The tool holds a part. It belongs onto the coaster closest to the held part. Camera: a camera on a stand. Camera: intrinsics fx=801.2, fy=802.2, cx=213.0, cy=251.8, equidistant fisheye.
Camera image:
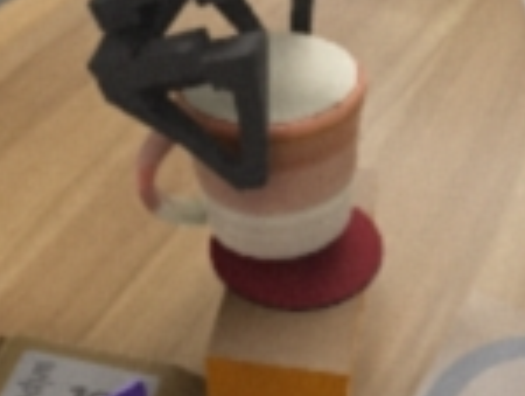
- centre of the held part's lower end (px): (279, 210)
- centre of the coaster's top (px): (296, 243)
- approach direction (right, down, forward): [0.06, 0.72, 0.69]
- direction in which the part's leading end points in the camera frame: [0.11, 0.73, 0.68]
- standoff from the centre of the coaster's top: 13 mm
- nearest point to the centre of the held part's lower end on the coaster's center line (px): (296, 224)

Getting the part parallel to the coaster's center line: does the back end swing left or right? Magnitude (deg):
2.9° right

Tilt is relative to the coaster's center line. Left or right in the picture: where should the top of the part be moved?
Right

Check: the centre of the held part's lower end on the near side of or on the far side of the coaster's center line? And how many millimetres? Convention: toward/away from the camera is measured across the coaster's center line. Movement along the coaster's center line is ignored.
Hard to tell from this view: somewhere between 5 mm to the far side and 16 mm to the far side. I'd look again from closer, or from another side.

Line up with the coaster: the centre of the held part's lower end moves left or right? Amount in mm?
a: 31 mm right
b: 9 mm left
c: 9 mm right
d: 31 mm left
c

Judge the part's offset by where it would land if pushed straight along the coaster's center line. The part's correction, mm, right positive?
9 mm

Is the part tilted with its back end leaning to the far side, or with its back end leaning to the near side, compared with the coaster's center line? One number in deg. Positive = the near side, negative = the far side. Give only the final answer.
-0.4
